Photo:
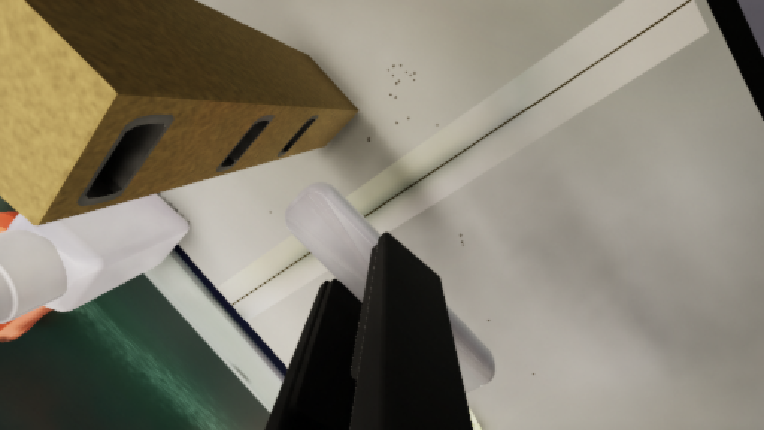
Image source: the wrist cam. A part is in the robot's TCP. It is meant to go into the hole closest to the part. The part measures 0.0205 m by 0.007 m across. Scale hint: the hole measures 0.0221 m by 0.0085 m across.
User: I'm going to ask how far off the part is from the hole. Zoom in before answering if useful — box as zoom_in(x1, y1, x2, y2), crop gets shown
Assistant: zoom_in(150, 0, 460, 310)
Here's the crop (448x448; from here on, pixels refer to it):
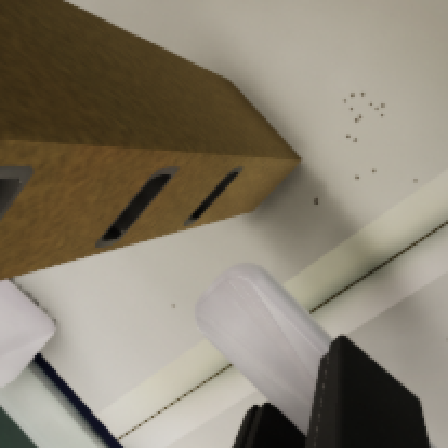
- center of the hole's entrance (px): x=135, y=208
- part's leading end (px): x=213, y=281
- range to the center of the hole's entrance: 11.8 cm
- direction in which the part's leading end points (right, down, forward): [-0.68, -0.72, -0.12]
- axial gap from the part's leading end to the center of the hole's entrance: 25.5 mm
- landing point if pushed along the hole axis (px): x=125, y=191
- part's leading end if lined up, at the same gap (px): x=214, y=288
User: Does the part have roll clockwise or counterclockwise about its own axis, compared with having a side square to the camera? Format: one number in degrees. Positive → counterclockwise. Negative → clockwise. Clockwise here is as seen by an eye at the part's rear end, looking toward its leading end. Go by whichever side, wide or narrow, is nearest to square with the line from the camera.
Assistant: +32
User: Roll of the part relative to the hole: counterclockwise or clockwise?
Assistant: counterclockwise
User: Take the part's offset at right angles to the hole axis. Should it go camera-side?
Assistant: No.
